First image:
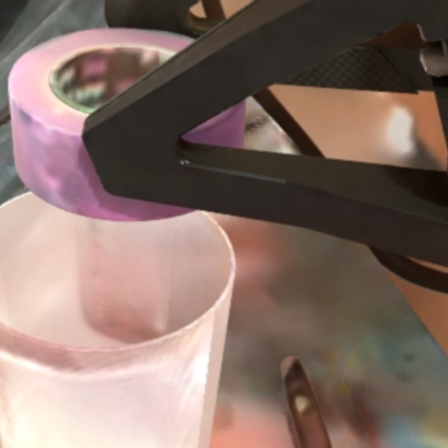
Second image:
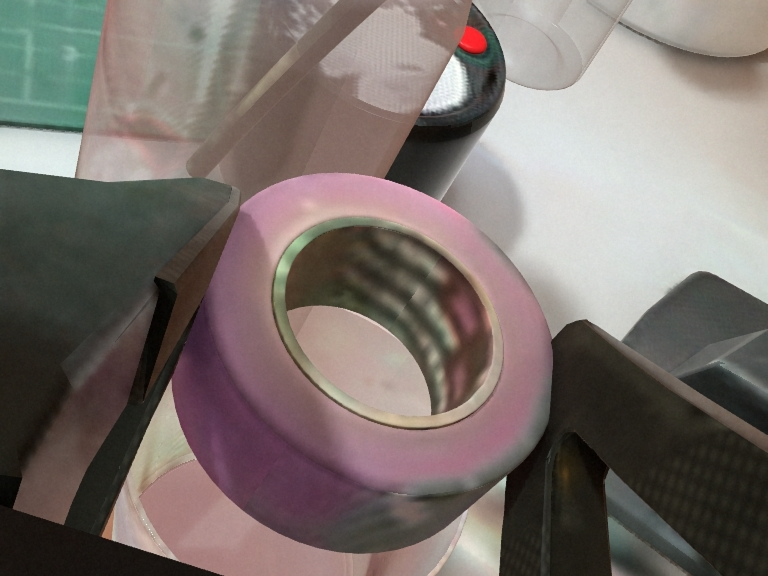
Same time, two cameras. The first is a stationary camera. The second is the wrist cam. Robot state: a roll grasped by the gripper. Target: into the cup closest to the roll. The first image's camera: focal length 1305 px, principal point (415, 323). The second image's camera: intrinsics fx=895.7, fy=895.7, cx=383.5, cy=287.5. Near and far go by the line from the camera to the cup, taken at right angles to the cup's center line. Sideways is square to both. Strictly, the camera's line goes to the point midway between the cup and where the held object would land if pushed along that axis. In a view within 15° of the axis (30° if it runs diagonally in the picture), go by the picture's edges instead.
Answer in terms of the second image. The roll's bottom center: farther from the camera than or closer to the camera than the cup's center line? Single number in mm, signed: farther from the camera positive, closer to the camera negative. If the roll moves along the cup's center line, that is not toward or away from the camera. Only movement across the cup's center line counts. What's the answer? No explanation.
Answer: -6.6
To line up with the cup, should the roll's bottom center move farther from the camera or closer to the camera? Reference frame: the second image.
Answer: Farther
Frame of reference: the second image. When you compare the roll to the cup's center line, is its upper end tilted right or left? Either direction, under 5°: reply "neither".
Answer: neither
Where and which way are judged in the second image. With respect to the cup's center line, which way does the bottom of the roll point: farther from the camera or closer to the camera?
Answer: Closer
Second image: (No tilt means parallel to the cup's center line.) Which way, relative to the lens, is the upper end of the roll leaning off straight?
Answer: Away from the lens
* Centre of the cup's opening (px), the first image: (100, 258)
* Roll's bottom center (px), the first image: (131, 159)
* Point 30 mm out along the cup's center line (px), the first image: (97, 136)
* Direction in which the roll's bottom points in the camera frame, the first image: [-0.11, 0.78, 0.62]
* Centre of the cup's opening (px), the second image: (307, 442)
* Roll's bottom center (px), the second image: (340, 388)
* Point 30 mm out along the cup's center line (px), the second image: (370, 338)
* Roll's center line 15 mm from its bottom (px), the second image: (386, 325)
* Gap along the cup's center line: 26.5 mm
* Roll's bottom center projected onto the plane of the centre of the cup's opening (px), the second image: (287, 475)
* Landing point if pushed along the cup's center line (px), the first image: (132, 265)
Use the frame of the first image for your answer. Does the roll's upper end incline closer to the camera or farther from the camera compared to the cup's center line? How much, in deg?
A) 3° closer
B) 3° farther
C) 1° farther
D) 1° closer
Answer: B
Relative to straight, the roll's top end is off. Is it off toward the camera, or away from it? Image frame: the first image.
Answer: away
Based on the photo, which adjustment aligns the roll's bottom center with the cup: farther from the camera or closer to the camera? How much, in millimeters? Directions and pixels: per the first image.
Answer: Farther, 2.3 mm
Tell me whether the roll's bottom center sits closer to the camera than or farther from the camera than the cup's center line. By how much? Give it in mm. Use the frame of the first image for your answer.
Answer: Closer, 2.3 mm
